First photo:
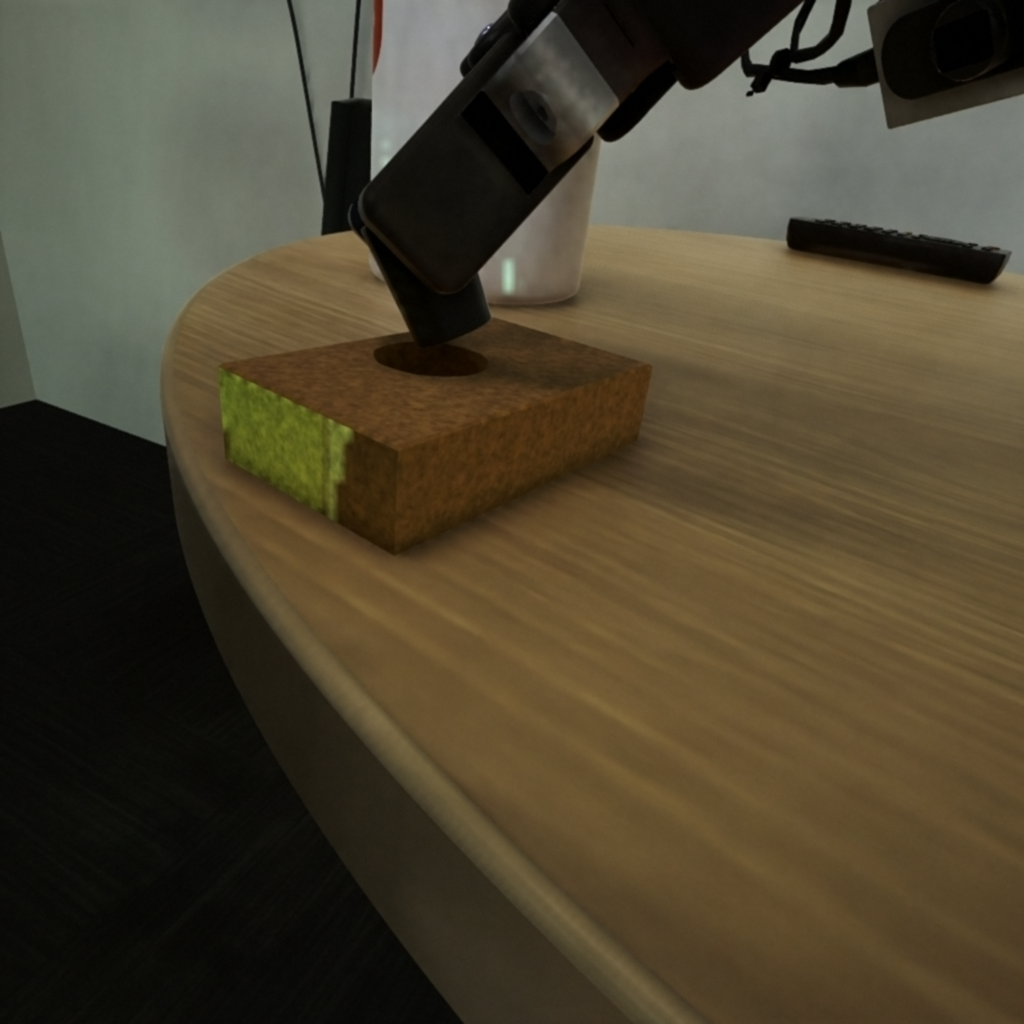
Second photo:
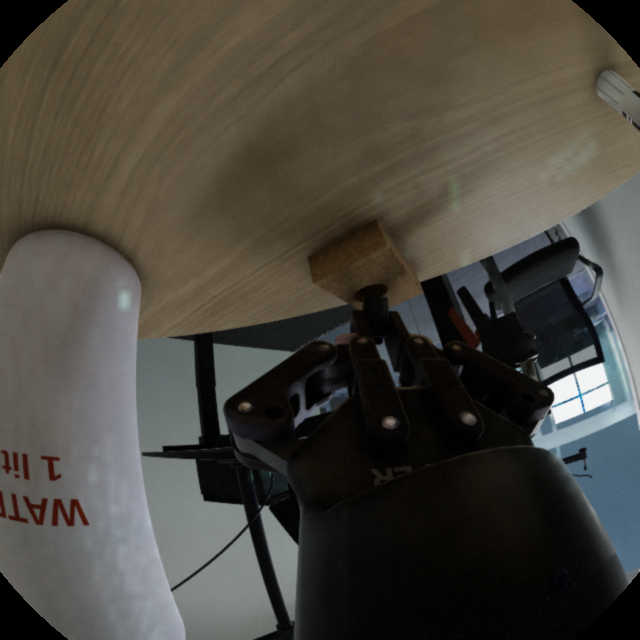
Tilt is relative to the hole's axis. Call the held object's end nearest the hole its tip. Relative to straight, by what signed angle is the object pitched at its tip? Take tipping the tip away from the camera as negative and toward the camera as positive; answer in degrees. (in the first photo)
+6°
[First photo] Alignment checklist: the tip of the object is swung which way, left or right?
right
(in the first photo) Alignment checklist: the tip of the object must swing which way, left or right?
left
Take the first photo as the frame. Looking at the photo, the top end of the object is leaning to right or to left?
left
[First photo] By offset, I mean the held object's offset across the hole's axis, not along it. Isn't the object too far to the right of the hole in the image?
Yes
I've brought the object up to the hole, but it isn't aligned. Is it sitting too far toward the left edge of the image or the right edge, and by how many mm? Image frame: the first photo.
The right edge, 4 mm
